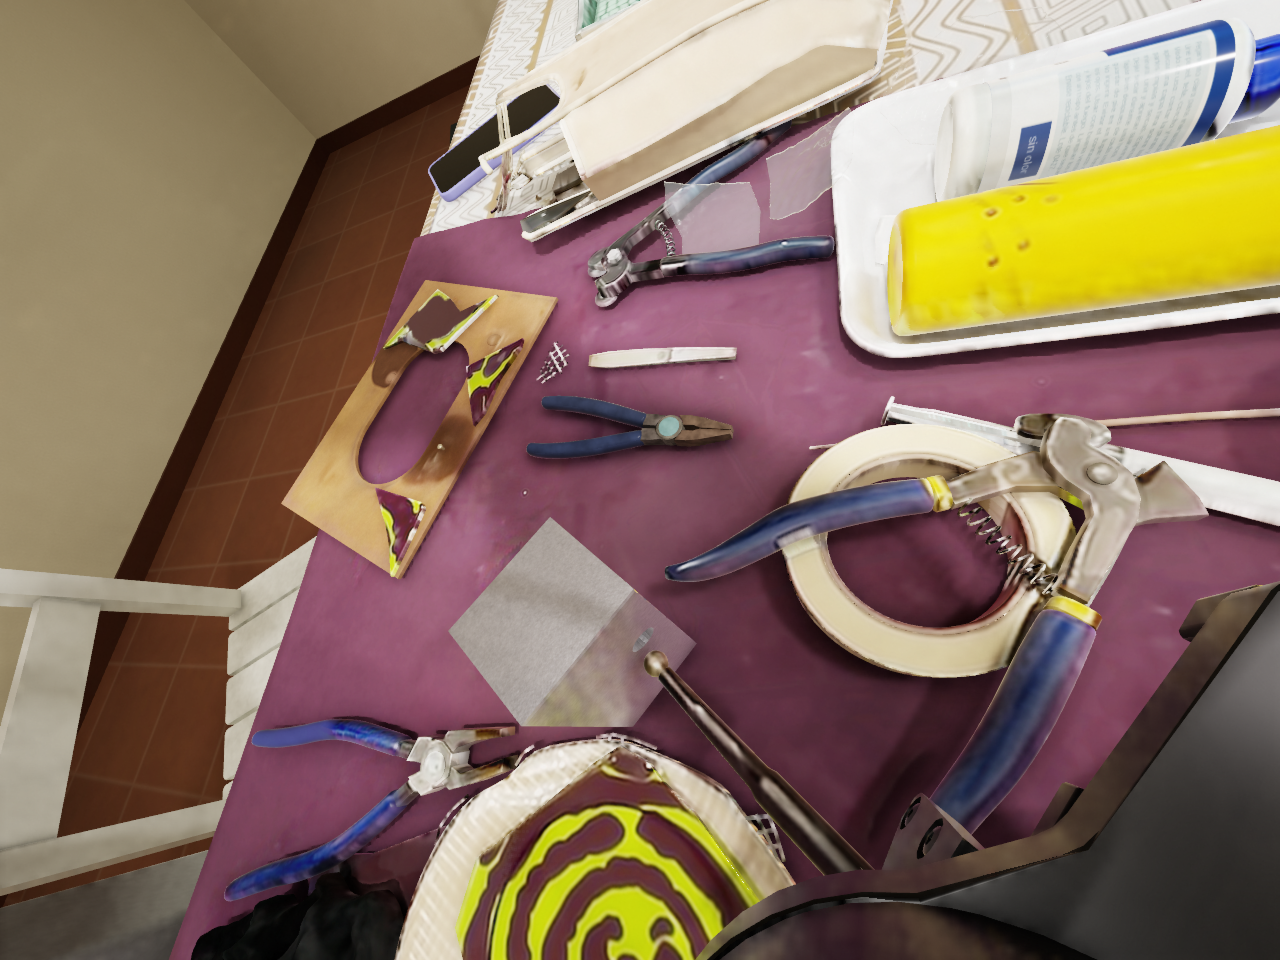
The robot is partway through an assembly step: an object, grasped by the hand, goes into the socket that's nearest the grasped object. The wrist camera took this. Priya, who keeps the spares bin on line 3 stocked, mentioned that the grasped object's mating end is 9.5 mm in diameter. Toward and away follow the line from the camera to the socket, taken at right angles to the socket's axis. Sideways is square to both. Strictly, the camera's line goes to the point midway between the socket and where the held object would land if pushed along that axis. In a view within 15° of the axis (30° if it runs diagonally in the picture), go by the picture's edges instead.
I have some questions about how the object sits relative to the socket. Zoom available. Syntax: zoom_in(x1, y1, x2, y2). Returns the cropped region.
zoom_in(610, 600, 730, 720)
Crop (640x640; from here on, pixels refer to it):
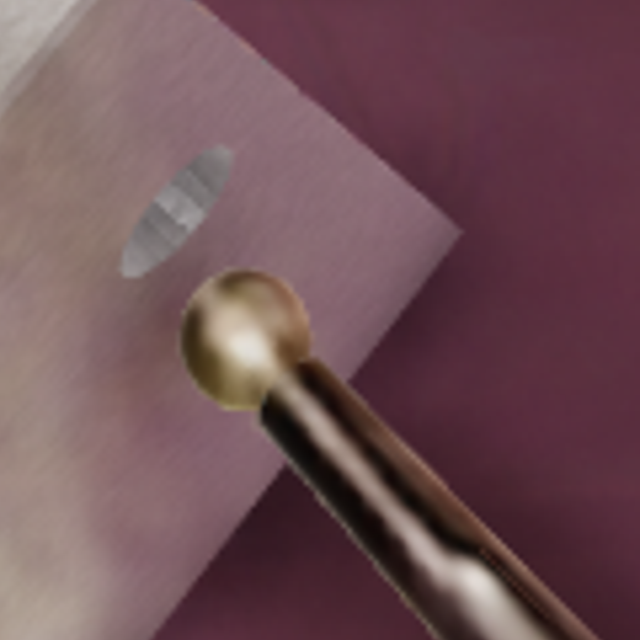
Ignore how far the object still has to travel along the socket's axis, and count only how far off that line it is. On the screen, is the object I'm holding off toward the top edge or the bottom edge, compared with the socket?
bottom
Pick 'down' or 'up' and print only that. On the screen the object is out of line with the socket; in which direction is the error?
down
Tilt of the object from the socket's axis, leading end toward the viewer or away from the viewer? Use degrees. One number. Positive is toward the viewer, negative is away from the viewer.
-12
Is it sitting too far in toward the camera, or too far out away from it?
Too far out away from it
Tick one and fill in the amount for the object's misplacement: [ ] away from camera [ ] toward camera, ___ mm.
Away from camera, 9.9 mm
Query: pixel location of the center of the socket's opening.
[177, 211]
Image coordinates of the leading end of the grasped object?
[204, 294]
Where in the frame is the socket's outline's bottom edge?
[124, 275]
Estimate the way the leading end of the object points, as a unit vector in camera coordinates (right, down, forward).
[-0.61, -0.41, 0.68]
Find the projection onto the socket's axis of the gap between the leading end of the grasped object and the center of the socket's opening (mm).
2.3
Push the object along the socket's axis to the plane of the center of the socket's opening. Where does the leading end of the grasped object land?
[181, 273]
